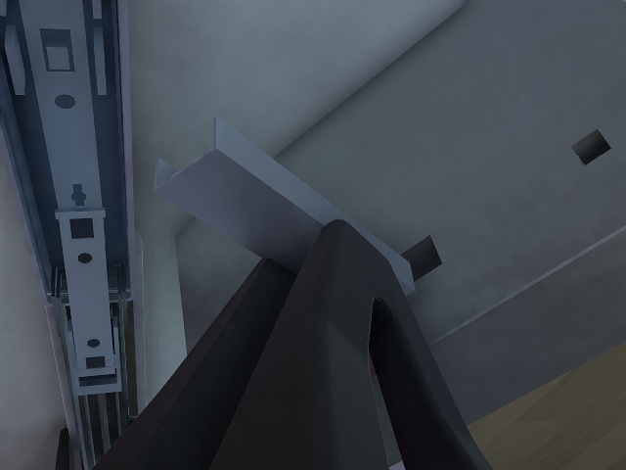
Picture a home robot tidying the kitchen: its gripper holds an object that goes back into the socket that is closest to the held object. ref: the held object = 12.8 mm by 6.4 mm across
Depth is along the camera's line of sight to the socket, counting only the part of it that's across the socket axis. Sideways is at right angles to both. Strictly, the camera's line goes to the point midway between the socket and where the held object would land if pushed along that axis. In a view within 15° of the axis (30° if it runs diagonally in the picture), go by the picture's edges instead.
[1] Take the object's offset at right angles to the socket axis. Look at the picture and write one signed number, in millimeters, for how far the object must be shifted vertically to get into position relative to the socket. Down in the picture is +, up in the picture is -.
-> -6 mm
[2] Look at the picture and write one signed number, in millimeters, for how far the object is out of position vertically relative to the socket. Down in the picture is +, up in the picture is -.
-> +6 mm
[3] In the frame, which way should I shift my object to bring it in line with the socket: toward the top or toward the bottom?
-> top
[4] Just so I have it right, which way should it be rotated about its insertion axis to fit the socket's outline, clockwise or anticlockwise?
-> Anticlockwise
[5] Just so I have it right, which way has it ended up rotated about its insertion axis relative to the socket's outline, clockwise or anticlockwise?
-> Clockwise
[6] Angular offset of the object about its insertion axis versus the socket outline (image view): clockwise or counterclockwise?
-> clockwise
